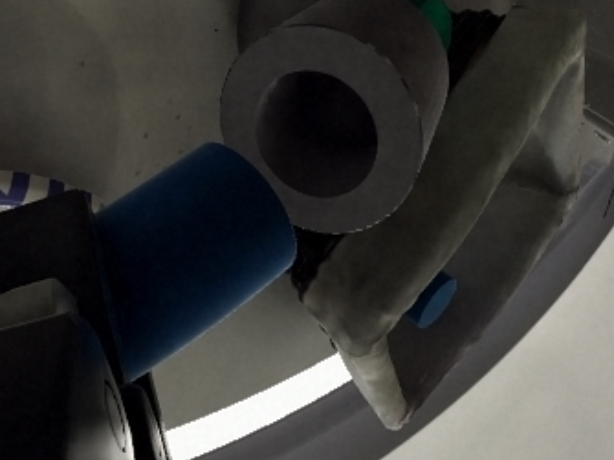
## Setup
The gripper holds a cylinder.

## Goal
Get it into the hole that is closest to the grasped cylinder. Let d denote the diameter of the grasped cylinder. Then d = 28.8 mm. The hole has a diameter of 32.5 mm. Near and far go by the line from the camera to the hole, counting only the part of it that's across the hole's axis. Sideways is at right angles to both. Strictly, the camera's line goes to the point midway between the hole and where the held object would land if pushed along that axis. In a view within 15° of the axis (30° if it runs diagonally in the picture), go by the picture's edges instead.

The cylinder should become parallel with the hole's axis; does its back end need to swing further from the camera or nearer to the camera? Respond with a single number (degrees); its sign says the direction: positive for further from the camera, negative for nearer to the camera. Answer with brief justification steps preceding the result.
If it were straight, the cylinder would be seen about 43° from end-on
It's seen about 67° from end-on
Its back end leans 67 - 43 = 24° further from the camera, so its leading end points nearer to the camera
So: -24

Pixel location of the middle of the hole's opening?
[313, 136]

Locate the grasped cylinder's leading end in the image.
[244, 206]

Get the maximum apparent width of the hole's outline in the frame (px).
134 px

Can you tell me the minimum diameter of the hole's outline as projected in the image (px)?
115 px

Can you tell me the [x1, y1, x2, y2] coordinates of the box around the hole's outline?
[254, 70, 377, 197]

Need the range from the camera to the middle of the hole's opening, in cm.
12.6 cm

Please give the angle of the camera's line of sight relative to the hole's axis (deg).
33°

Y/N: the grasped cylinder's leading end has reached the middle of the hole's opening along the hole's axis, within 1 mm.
no

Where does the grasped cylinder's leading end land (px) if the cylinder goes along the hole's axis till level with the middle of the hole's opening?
[312, 134]

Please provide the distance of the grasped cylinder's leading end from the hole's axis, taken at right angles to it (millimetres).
0.6 mm

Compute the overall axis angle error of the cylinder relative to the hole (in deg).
25°
